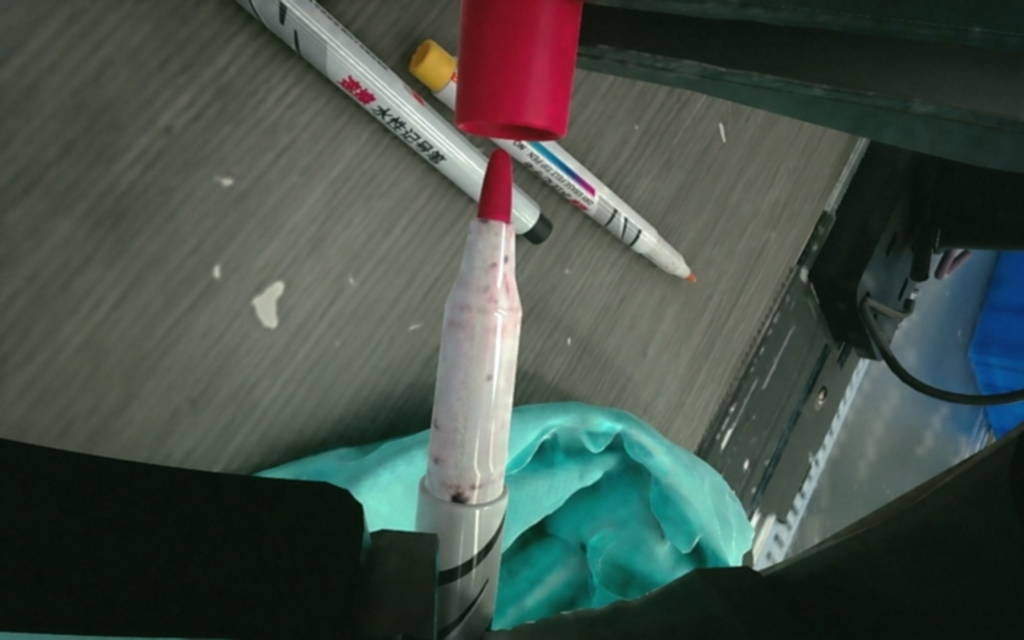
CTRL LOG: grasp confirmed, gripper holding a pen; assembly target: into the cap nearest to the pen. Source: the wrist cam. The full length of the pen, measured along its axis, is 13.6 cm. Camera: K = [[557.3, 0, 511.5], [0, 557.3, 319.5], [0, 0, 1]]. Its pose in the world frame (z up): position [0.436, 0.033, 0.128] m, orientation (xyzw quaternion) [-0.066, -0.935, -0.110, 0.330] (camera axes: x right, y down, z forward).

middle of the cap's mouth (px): (509, 132)
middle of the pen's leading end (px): (501, 149)
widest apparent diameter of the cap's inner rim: 95 px
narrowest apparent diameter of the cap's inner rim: 15 px
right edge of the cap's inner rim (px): (557, 137)
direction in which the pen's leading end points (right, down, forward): [0.12, -0.98, -0.17]
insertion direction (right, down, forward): [0.10, -0.98, -0.17]
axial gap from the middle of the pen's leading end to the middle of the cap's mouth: 1 mm
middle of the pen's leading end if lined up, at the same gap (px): (508, 147)
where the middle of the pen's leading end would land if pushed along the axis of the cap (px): (502, 134)

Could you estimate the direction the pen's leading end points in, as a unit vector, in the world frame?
[-0.18, -0.98, 0.05]

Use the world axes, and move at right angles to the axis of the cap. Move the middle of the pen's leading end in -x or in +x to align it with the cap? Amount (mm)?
+x, 1 mm

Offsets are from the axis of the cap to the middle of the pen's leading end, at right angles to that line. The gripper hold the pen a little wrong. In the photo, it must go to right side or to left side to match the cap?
Right side

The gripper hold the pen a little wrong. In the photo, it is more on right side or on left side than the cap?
Left side

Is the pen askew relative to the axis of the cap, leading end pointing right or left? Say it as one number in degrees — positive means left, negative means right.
-1

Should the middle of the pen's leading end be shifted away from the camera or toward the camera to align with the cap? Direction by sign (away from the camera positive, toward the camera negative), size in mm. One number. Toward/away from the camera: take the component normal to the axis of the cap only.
-2
